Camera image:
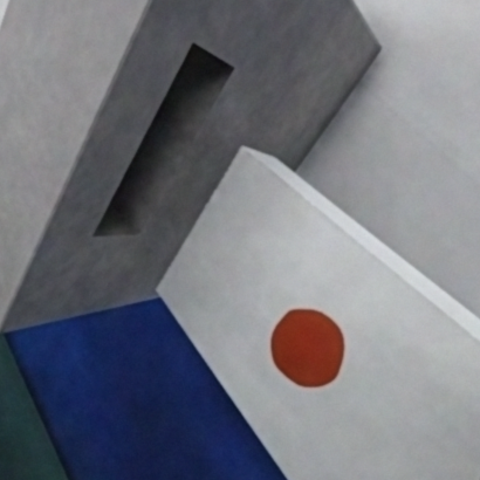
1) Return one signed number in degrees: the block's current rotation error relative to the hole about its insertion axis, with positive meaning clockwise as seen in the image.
-2
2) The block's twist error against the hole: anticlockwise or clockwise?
The twist error is anticlockwise.
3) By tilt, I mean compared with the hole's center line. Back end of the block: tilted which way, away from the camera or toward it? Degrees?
Toward the camera, 10°
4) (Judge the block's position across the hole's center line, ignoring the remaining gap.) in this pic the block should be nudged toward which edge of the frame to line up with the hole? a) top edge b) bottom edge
a
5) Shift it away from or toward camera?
Toward
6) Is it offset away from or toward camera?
Away
